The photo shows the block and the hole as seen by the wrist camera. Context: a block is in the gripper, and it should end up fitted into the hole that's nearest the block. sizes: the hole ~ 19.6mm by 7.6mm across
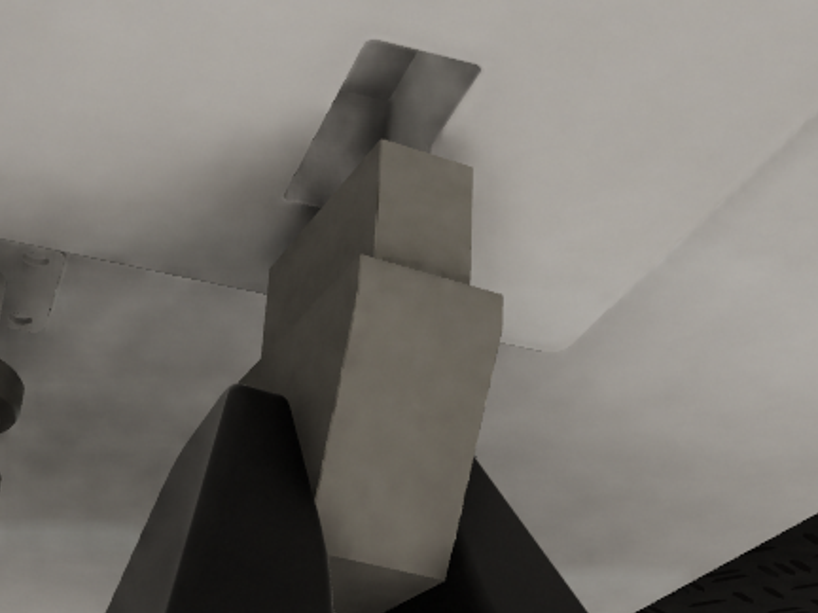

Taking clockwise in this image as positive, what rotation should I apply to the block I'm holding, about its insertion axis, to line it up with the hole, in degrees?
-7°
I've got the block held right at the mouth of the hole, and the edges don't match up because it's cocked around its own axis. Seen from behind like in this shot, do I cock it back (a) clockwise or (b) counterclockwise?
b
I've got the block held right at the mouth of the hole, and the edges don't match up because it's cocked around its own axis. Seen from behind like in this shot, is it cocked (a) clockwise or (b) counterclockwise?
a
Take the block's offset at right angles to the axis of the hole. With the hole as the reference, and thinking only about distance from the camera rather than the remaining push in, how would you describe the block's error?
Further from the camera than the target
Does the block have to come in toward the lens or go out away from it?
in
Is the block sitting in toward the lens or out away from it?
out
